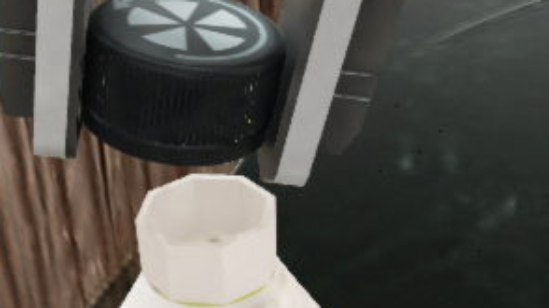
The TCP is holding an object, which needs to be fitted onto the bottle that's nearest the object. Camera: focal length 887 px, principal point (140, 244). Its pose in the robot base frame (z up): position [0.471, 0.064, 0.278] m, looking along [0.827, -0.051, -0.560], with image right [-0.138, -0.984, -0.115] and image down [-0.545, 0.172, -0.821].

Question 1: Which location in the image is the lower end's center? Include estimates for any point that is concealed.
(174, 115)
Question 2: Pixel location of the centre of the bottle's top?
(205, 208)
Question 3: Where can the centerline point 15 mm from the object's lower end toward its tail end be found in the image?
(186, 31)
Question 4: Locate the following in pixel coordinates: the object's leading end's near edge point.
(176, 166)
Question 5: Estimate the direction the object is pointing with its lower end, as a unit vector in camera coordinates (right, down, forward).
[-0.10, 0.79, 0.60]
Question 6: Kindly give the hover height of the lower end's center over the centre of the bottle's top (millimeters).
20.9 mm
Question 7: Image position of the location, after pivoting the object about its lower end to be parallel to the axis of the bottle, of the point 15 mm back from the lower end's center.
(165, 29)
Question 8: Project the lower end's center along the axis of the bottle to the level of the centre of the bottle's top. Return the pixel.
(185, 220)
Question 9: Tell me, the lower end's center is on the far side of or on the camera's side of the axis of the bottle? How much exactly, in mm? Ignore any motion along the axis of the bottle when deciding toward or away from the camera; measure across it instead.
camera's side, 3.5 mm
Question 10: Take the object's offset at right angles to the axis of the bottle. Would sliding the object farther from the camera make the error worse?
No
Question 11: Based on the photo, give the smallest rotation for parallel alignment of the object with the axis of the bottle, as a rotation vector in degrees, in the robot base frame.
[-12, 5, 0]
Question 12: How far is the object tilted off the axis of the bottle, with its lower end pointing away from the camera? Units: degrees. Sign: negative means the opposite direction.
3
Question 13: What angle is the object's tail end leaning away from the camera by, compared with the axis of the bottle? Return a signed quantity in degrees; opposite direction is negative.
-3
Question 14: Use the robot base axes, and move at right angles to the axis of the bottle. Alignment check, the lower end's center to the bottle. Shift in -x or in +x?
+x
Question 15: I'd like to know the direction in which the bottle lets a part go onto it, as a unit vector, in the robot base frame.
[0.00, 0.00, -1.00]
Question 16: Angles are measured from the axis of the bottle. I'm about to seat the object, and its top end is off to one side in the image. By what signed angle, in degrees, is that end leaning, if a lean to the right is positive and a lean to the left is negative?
13°
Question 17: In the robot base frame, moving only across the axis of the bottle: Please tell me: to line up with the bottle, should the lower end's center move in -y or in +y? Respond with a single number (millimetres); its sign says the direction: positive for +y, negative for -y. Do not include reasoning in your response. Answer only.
-4.4
